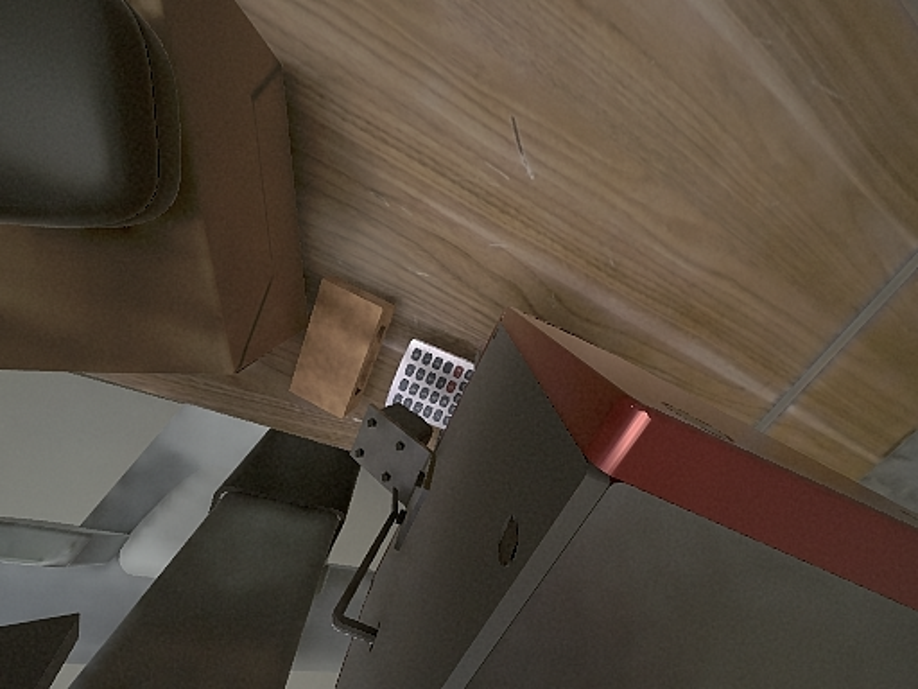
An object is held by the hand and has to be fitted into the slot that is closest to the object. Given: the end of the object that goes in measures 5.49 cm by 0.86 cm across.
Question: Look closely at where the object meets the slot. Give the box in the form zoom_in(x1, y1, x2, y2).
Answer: zoom_in(320, 240, 500, 420)
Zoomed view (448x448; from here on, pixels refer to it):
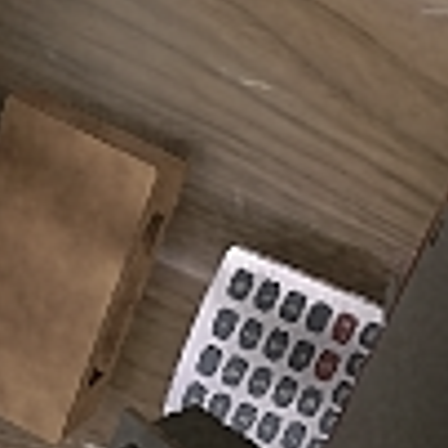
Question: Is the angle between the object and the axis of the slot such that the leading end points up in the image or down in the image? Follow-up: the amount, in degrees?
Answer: 5° down
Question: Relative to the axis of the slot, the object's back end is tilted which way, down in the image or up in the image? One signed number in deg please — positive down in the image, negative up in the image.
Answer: -5
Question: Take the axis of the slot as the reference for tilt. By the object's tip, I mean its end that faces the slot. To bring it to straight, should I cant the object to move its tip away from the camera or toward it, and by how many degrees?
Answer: Tip away from the camera, 10°
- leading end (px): (192, 327)
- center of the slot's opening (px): (125, 301)
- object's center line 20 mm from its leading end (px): (258, 354)
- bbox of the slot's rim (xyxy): [89, 212, 162, 387]
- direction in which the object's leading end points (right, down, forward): [-0.91, -0.39, -0.11]
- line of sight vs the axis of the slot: 71°
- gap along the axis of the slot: 20.4 mm
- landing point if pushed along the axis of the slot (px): (129, 294)
